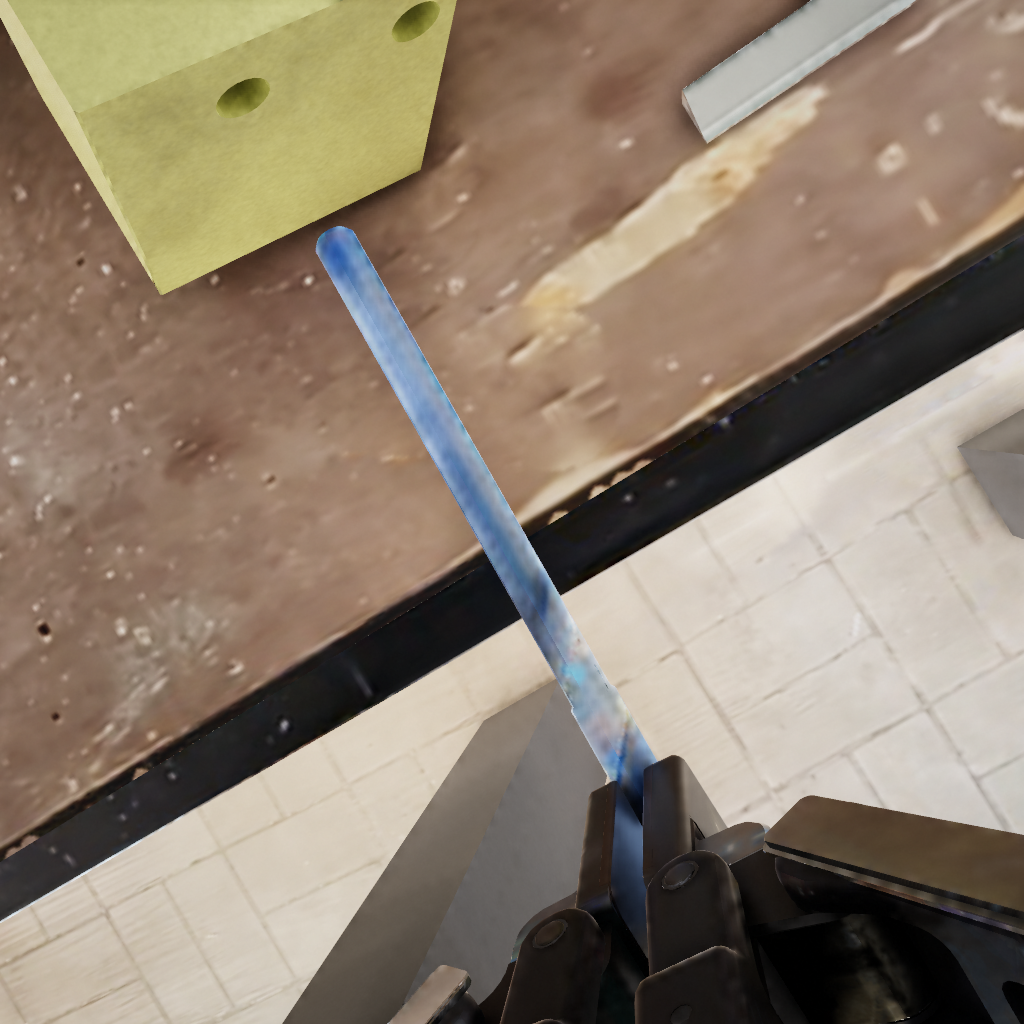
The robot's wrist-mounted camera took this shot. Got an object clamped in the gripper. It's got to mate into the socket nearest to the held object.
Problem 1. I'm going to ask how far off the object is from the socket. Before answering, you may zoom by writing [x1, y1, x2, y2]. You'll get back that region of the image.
[90, 0, 590, 500]
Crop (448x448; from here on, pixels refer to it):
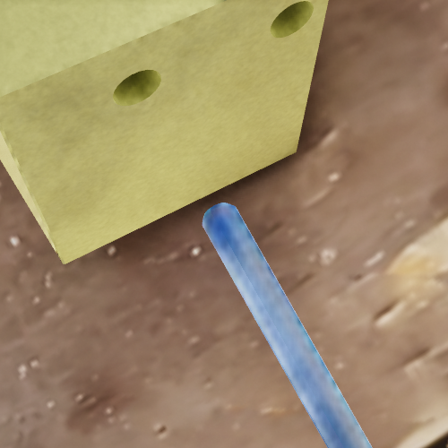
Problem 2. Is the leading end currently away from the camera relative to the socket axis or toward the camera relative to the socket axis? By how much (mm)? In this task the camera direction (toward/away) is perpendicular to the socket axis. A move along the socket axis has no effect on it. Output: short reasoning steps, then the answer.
Leading end at (216, 210), socket at (137, 88)
Gap along the axis ≈ 32.2 mm
Pushed straight in, it lands at (136, 78)
Its miss has a component of 8.8 px toward the camera
Scale that way ≈ 2.54 px/mm
Offset = 8.8 / 2.54 = 3.5 mm
Answer: 3.5 mm toward
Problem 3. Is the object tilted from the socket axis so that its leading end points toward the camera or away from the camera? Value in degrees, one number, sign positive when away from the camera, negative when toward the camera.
3
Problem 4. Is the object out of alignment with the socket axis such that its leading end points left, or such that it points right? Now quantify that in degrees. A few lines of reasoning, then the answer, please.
Leading end at (216, 210)
50 mm back along its center line: (333, 419)
If it were straight, that would be at (340, 417)
The difference has a component of 7.0 px left
At about 4.87 px/mm, that's 7.0 / 4.87 = 1.4 mm
Its back end leans asin(1.4 / 50) = 2° that way, so its leading end points right
Answer: 2° right
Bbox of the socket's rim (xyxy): [112, 69, 161, 105]
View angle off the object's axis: 67°
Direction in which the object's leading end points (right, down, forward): [-0.49, -0.87, 0.06]
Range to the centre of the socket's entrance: 20.3 cm
